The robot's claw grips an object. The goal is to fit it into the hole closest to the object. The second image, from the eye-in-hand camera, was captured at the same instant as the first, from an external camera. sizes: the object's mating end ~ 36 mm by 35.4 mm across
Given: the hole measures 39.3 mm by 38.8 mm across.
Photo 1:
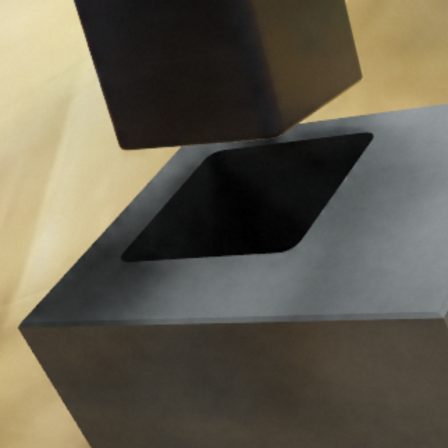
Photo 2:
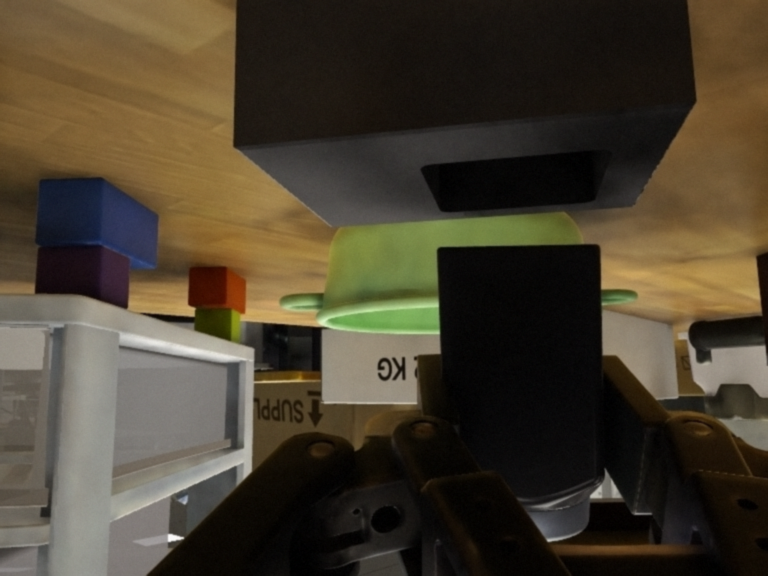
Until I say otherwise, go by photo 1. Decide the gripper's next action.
Swing the object's tail end 9 deg left and 8 deg toward the camera, pivoting on its leading end. Shift the object 6 mm left and 7 mm toward the camera. Then slide it straight in.

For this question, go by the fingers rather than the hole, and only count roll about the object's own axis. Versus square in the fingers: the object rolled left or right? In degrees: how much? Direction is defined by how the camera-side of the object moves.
11 deg right
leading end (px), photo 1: [244, 114]
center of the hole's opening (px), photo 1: [247, 196]
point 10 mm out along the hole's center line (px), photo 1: [227, 150]
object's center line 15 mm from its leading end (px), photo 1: [224, 35]
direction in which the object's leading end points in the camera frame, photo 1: [0.23, 0.91, 0.36]
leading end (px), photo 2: [517, 245]
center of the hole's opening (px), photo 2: [514, 185]
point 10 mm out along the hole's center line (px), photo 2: [516, 227]
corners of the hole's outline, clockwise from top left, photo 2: [418, 165], [614, 148], [594, 202], [441, 213]
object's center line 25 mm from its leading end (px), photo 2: [517, 347]
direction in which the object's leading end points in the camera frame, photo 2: [-0.02, -1.00, -0.06]
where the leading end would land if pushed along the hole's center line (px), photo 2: [514, 196]
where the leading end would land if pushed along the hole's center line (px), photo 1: [268, 170]
